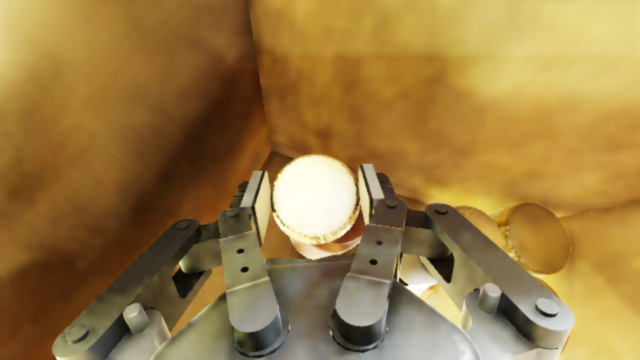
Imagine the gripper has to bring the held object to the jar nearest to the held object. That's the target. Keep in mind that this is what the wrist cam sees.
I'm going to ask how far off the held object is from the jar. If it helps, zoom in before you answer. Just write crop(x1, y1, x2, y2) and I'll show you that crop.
crop(190, 100, 400, 310)
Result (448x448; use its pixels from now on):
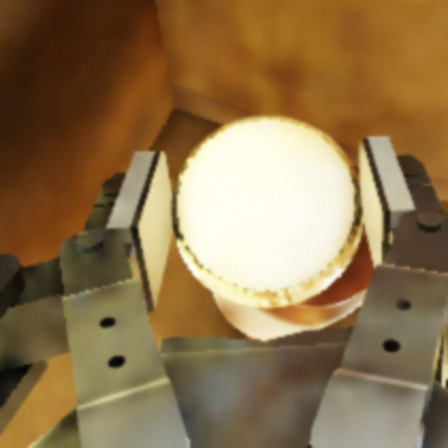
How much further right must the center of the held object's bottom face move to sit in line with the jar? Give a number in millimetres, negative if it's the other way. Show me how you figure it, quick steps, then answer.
Bottom at [268, 213], jar at [323, 224]
Gap along the axis ≈ 8.4 mm
Pushed straight on, it lands at [262, 221]
Its miss has a component of 61.6 px left
Scale that way ≈ 3.43 px/mm
Offset = 61.6 / 3.43 = 18.0 mm
So: 18.0
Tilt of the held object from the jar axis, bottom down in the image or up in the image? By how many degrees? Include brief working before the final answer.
Bottom at [268, 213]
10 mm back along its center line: [266, 201]
If it were straight, that would be at [275, 201]
The difference has a component of 0.1 px up in the image
At about 3.7 px/mm, that's 0.1 / 3.7 = 0.0 mm
Its rear end leans asin(0.0 / 10) = 0° that way
So: 0 deg
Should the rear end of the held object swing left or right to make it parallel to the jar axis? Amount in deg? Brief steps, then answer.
Bottom at [268, 213]
10 mm back along its center line: [266, 201]
If it were straight, that would be at [275, 201]
The difference has a component of 9.1 px left
At about 3.83 px/mm, that's 9.1 / 3.83 = 2.4 mm
Its rear end leans asin(2.4 / 10) = 14° that way, so its bottom points right
So: right, 14 deg
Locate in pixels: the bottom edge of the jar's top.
[325, 301]
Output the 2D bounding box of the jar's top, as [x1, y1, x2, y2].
[250, 155, 395, 299]
